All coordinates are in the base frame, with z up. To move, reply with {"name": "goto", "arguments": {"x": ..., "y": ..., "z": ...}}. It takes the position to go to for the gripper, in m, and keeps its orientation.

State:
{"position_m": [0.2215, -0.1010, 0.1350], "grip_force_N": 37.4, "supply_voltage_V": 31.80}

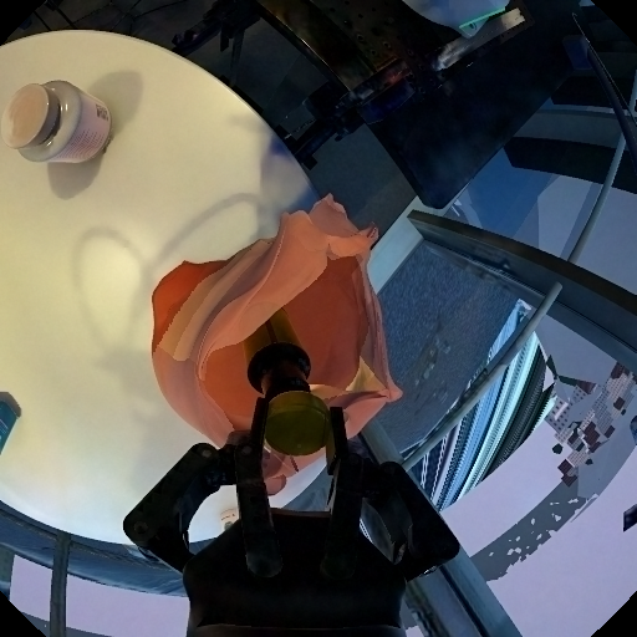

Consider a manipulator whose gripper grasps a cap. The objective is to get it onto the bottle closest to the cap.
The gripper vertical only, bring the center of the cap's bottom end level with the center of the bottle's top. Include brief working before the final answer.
Now at [0.2215, -0.1010, 0.1350]
Move by [0.0000, 0.0000, -0.0248]
x: 0.2215 + 0.0000 = 0.2215
y: -0.1010 + 0.0000 = -0.1010
z: 0.1350 - 0.0248 = 0.1102
Final answer: {"name": "goto", "arguments": {"x": 0.2215, "y": -0.1010, "z": 0.1102}}
